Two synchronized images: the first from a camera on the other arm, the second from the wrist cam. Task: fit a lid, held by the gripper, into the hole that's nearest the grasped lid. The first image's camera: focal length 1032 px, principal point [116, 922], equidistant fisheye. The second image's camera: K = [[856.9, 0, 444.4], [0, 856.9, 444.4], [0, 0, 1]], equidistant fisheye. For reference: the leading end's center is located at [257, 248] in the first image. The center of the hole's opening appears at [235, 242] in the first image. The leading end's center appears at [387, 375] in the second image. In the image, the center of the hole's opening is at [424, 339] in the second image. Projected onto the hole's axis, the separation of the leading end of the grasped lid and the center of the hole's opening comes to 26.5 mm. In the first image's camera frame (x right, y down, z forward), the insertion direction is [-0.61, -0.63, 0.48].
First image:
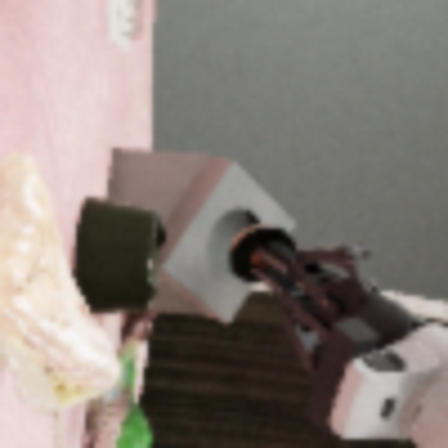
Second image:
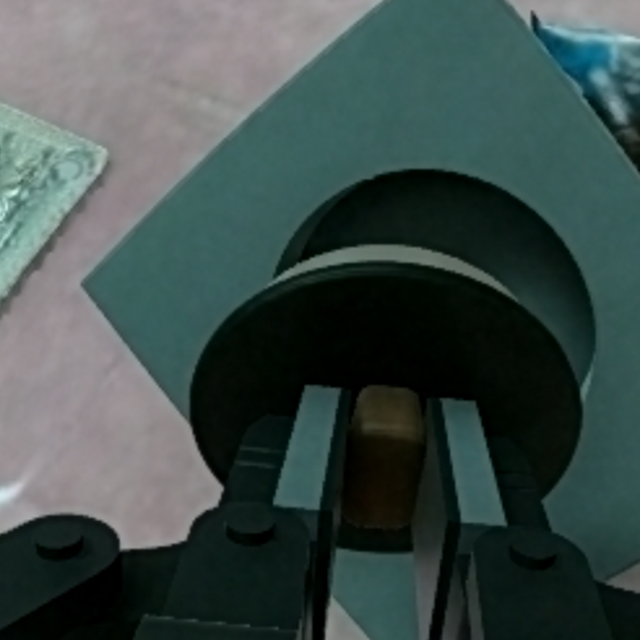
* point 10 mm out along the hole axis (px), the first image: [243, 244]
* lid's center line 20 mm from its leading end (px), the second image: [382, 465]
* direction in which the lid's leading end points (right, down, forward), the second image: [-0.01, -0.72, 0.70]
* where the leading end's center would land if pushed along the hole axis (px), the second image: [422, 333]
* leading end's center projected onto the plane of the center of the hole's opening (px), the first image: [236, 241]

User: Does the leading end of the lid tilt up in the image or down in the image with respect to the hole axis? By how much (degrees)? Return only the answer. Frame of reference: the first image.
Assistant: up, 22°

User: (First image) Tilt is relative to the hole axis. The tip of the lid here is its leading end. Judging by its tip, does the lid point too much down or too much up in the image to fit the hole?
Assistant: up

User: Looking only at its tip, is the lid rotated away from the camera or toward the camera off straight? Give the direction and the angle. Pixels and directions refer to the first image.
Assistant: Away from the camera, 14°
